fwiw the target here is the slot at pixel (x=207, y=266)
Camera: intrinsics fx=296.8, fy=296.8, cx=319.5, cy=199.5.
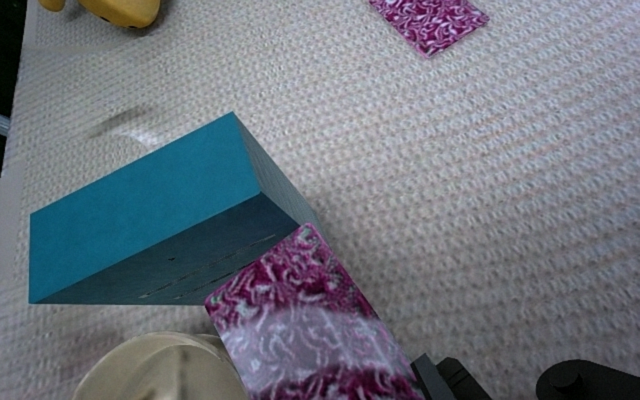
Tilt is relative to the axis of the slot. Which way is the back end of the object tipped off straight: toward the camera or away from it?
The back end is tipped toward the camera.

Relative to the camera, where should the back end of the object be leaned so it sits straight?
Away from the camera

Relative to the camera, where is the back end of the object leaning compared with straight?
Toward the camera

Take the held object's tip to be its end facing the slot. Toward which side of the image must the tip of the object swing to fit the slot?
Right

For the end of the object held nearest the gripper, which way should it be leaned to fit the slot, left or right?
left

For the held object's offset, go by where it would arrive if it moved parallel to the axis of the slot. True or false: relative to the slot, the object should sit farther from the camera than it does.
True

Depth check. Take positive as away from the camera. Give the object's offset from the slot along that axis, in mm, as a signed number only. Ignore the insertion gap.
-6.0

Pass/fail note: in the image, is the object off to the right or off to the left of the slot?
Off to the right
